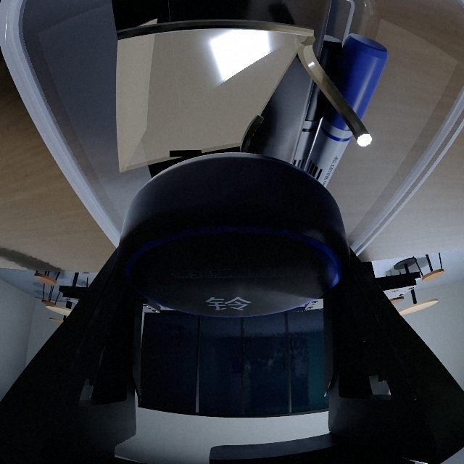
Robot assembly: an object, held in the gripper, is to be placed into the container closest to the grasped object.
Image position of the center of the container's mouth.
[246, 231]
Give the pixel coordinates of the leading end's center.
[233, 238]
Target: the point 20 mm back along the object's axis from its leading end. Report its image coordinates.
[233, 288]
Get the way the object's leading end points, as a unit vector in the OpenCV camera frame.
[-0.01, -0.83, 0.56]
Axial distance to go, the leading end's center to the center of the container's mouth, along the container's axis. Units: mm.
3.9 mm
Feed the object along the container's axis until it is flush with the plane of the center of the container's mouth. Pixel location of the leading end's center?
[233, 229]
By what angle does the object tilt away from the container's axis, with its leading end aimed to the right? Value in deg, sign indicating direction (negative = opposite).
-1
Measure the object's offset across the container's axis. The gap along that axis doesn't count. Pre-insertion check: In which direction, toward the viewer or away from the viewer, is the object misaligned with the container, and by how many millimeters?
Toward the viewer, 1.6 mm
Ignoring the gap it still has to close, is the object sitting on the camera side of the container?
Yes
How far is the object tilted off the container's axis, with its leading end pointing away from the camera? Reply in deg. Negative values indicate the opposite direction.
+3
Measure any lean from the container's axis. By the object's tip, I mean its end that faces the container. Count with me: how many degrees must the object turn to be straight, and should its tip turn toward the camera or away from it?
3 degrees, toward the camera.
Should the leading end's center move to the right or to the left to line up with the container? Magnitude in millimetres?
right, 5.1 mm
